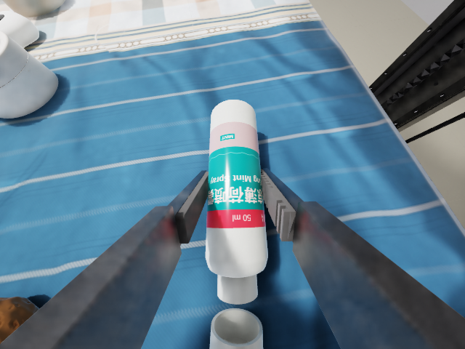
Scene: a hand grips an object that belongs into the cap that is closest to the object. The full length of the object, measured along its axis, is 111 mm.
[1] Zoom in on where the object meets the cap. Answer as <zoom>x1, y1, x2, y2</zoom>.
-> <zoom>120, 119, 350, 349</zoom>
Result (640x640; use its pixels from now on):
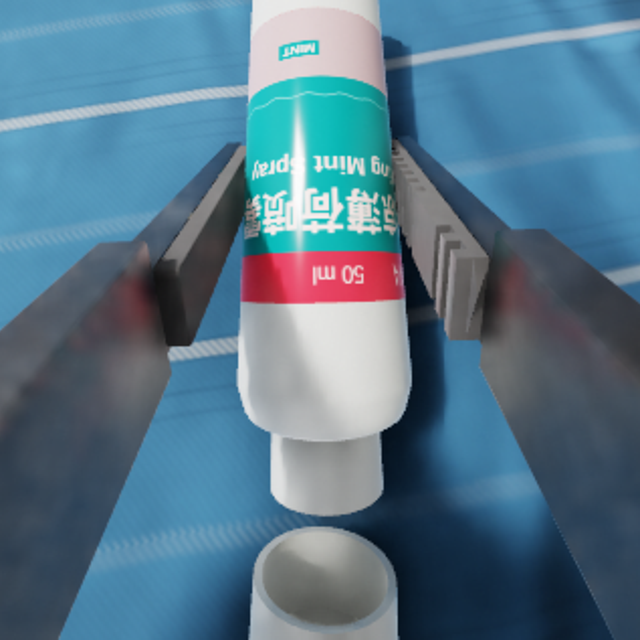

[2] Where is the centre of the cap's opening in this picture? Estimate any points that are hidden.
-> (324, 570)

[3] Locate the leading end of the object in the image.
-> (326, 482)

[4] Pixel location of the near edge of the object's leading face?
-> (326, 515)

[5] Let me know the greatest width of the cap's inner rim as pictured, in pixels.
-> 127

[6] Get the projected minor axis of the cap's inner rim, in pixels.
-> 92

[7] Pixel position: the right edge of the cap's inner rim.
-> (388, 575)

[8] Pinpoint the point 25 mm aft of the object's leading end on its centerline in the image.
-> (323, 333)

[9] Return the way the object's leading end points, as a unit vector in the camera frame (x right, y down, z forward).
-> [0.02, 0.95, -0.32]

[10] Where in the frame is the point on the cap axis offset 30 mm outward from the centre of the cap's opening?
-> (328, 374)

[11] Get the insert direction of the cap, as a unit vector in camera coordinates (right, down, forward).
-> [-0.04, 0.95, -0.31]

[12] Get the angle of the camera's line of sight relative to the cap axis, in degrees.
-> 60.5

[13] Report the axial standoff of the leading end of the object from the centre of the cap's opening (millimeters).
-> 12.4

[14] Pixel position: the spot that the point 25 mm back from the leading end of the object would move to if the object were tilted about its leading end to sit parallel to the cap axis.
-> (329, 333)

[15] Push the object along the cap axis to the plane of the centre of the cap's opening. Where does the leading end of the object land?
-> (325, 570)

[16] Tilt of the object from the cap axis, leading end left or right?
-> Right

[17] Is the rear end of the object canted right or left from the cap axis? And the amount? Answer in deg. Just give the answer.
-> 3.1 deg left
